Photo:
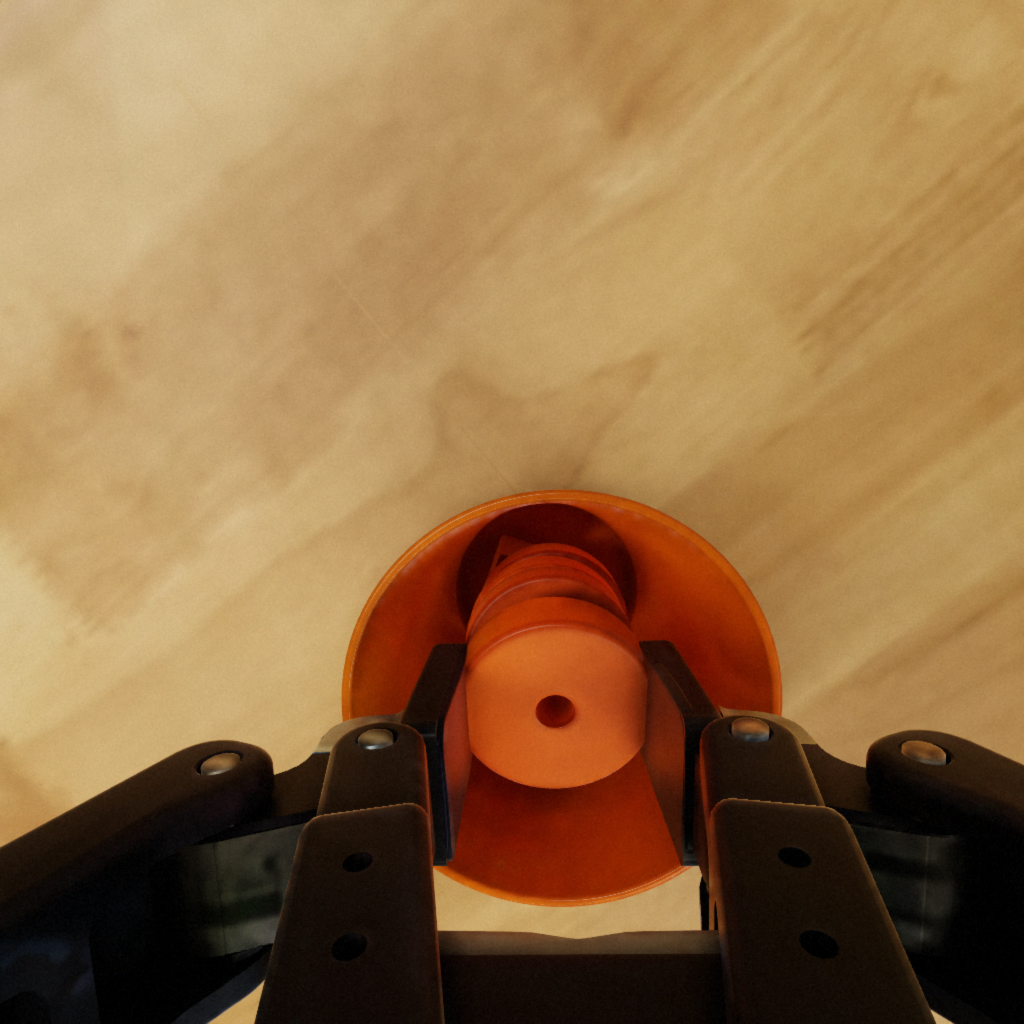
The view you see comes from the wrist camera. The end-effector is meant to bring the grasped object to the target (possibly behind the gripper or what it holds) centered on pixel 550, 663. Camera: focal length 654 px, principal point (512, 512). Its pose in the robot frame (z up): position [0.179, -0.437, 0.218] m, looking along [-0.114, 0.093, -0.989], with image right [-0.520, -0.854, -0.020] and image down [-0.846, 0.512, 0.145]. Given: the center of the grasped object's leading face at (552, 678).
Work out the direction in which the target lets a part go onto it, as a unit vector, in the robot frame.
[0.00, 0.00, -1.00]
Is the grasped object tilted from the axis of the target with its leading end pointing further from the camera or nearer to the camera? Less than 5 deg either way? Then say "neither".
Nearer
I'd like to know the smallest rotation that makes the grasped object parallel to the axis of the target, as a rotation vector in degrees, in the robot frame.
[7, 11, 0]
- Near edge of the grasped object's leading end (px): (543, 595)
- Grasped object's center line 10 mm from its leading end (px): (554, 711)
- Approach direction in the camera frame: [0.02, -0.15, 0.99]
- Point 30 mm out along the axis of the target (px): (557, 732)
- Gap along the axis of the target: 7 mm
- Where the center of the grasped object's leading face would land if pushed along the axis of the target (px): (551, 664)
